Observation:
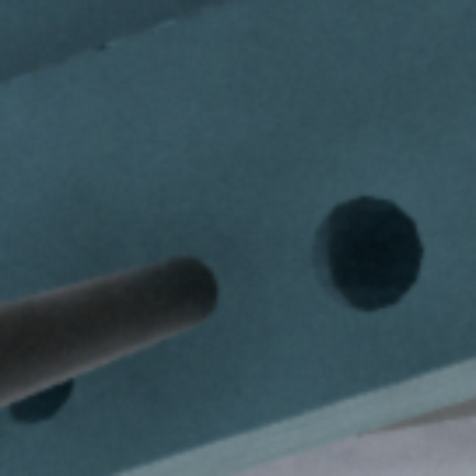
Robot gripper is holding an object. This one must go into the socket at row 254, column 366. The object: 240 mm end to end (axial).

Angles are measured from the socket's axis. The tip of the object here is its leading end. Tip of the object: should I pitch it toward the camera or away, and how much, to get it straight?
Toward, 3°

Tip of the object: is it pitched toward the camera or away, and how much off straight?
Away, 3°

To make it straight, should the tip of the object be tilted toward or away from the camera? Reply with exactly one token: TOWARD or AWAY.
TOWARD

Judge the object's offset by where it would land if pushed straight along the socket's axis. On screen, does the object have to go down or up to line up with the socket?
Up

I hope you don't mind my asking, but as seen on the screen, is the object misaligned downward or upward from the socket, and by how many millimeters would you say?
Downward, 2.8 mm

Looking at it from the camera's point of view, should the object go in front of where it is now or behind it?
front

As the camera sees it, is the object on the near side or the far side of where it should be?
the far side

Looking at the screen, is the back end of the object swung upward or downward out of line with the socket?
downward

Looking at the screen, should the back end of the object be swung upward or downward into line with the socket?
upward

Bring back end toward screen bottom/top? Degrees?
Toward screen top, 5°
